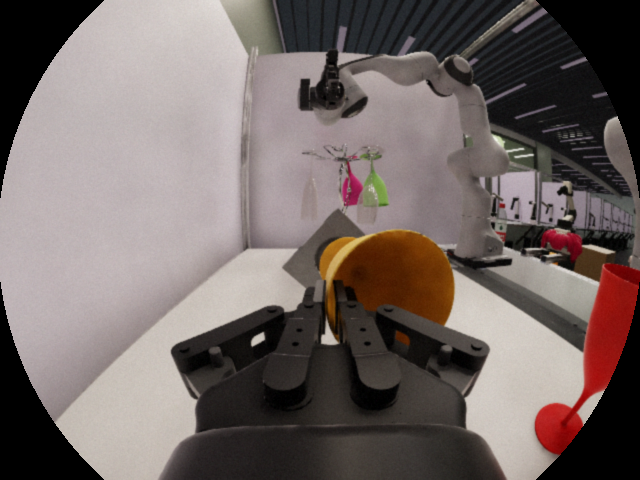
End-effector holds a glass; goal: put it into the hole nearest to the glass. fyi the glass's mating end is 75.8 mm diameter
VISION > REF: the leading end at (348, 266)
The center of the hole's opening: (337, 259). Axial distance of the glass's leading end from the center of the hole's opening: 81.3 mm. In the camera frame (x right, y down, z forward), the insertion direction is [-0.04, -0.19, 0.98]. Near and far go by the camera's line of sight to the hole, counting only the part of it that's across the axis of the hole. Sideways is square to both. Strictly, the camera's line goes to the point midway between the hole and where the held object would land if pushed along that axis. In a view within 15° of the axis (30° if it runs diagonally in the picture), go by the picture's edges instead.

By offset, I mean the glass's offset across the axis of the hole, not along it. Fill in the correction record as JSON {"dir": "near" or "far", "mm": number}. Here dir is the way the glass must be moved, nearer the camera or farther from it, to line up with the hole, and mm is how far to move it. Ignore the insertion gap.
{"dir": "far", "mm": 10.9}
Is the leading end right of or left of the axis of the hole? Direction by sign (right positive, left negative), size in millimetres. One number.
+10.6
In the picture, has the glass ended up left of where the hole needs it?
No
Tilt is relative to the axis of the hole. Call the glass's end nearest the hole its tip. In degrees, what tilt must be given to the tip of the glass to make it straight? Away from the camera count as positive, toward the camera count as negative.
-9°
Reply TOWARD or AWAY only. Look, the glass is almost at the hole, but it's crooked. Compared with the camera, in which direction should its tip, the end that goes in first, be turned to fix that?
TOWARD
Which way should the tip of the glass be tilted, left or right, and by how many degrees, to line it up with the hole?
Right, 5 degrees
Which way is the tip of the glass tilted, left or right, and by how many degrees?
Left, 5 degrees
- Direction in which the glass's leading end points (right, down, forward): [-0.05, -0.01, 1.00]
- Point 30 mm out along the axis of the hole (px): (339, 265)
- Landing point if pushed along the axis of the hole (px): (340, 251)
